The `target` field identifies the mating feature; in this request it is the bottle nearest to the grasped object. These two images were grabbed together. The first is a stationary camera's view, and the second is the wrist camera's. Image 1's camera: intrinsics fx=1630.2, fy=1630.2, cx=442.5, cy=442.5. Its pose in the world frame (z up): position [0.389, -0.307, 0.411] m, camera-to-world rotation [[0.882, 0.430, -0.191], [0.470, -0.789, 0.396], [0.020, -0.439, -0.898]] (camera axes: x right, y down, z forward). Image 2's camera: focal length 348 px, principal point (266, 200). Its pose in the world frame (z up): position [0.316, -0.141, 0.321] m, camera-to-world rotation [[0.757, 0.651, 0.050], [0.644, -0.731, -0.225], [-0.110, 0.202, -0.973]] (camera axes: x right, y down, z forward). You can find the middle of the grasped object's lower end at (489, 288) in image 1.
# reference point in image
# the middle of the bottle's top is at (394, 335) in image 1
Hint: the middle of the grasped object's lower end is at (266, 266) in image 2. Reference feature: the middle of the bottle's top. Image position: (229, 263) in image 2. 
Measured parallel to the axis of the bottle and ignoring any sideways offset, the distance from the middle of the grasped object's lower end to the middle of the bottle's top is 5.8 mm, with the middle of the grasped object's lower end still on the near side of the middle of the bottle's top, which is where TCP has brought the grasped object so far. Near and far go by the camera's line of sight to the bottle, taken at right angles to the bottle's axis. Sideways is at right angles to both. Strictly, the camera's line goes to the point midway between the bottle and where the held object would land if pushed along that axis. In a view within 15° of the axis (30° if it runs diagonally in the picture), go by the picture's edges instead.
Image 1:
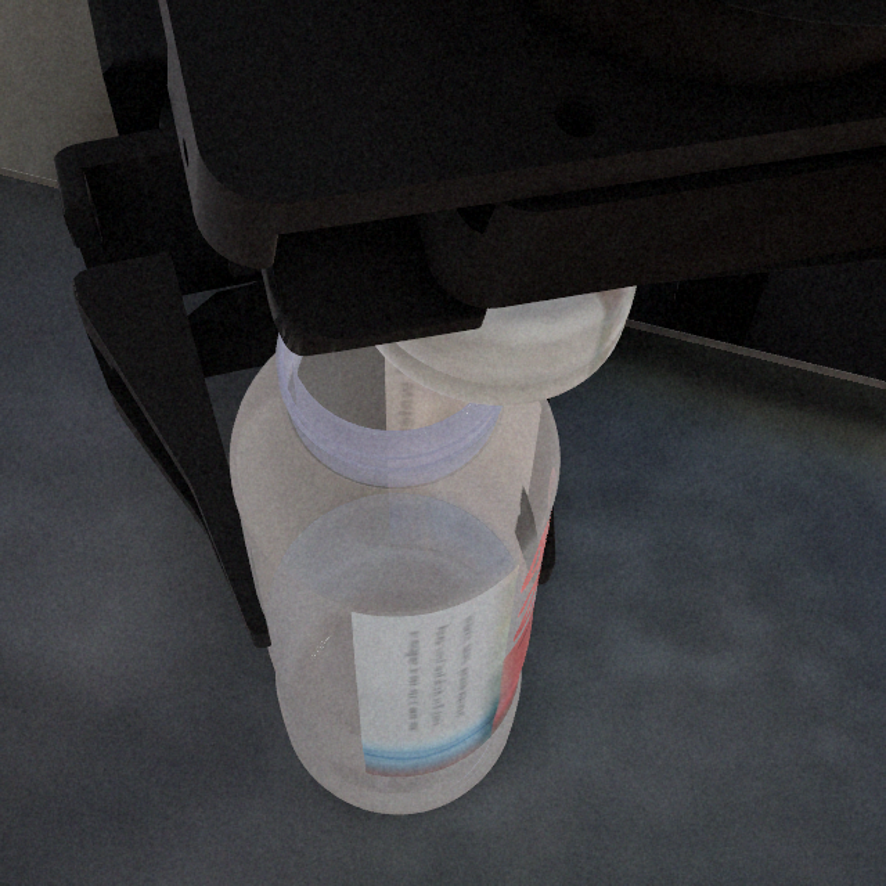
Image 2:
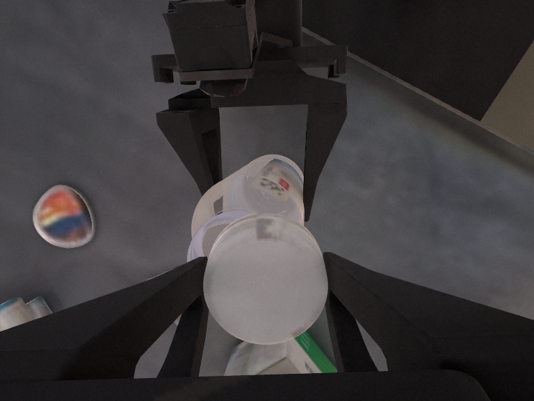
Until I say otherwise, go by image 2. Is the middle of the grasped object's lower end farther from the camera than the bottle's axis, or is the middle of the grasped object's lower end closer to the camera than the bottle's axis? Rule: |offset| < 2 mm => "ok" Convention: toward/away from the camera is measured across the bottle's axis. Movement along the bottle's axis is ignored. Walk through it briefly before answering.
Image 2: leading end at (266, 266), bottle at (229, 263)
Image 1: leading end at (489, 288), bottle at (394, 335)
Let g be the gap along the axis, d the offset away from image 2's camera, and s the offset to the right in image 2
s ≈ 13.1 mm
In image 2 it looks -5.5 mm out along the axis: 0.43 g + 0.9 d - 0.1 s = -5.5
In image 1 it looks 6.9 mm out along the axis: 0.5 g - 0.85 d - 0.18 s = 6.9
Solving: g = 5.9 mm, d = -7.5 mm
Answer: Closer
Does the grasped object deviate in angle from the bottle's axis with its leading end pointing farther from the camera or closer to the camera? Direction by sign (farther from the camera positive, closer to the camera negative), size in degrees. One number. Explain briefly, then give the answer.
Leading end at (266, 266)
20 mm back along its center line: (265, 290)
If it were straight, that would be at (258, 291)
The difference has a component of 2.8 px closer to the camera
At about 2.93 px/mm, that's 2.8 / 2.93 = 1.0 mm
Its rear end leans asin(1.0 / 20) = 3° that way, so its leading end points farther from the camera
Answer: 3
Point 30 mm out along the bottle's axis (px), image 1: (392, 225)
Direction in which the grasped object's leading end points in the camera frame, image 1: [-0.12, 0.46, 0.88]
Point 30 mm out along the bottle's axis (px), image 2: (208, 300)
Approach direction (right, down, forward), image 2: [0.11, -0.20, 0.97]
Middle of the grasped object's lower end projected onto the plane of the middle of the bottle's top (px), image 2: (267, 260)
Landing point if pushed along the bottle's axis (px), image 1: (487, 308)
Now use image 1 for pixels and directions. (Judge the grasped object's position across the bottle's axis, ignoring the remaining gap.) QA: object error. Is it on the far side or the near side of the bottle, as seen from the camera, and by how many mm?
Far side, 5.4 mm
